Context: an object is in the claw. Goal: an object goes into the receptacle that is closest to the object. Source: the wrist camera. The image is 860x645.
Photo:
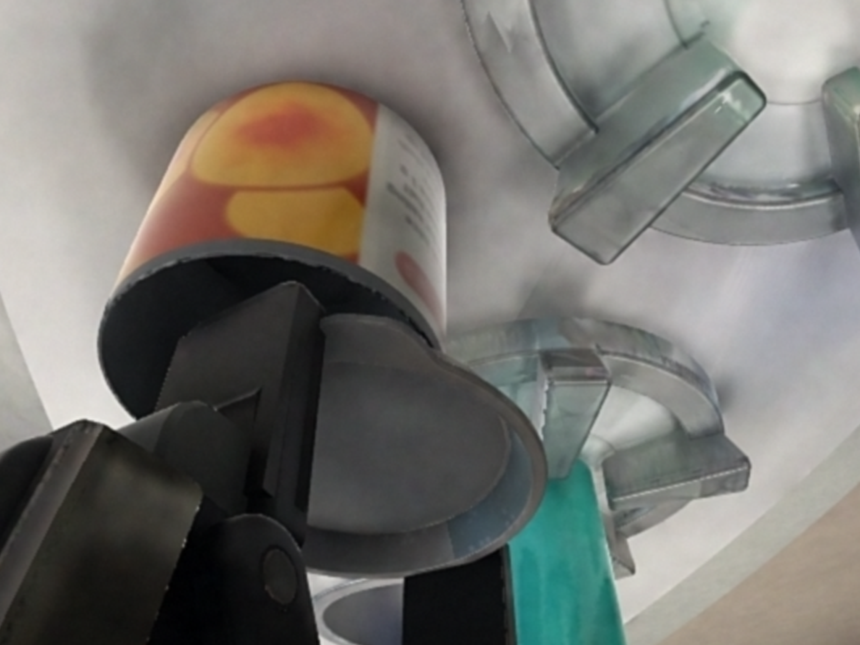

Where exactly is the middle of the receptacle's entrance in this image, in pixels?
(266, 388)
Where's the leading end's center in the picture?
(354, 448)
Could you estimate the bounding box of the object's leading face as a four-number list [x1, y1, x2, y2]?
[197, 327, 515, 531]
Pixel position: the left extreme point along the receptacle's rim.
(102, 365)
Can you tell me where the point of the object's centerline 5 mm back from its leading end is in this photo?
(352, 471)
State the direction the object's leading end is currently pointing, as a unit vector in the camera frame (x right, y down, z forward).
[0.06, -0.73, 0.68]
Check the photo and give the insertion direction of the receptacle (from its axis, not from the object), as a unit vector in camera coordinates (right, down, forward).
[0.06, -0.78, 0.62]
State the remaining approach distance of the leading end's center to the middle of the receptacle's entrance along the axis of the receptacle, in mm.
6.4 mm
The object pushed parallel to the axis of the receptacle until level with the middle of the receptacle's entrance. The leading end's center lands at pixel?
(357, 419)
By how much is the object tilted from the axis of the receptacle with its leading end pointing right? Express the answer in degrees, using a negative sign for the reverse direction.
1
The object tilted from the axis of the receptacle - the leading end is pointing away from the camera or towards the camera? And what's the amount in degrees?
away, 5°
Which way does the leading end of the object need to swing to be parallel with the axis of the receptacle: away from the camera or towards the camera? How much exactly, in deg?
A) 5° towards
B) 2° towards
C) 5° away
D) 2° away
A
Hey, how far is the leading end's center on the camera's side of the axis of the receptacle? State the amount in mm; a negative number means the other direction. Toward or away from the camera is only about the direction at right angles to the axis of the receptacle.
-5.3
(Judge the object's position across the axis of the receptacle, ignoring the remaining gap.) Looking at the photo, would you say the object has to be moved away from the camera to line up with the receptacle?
No
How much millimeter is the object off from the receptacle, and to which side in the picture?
17.0 mm to the right
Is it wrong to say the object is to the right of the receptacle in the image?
No
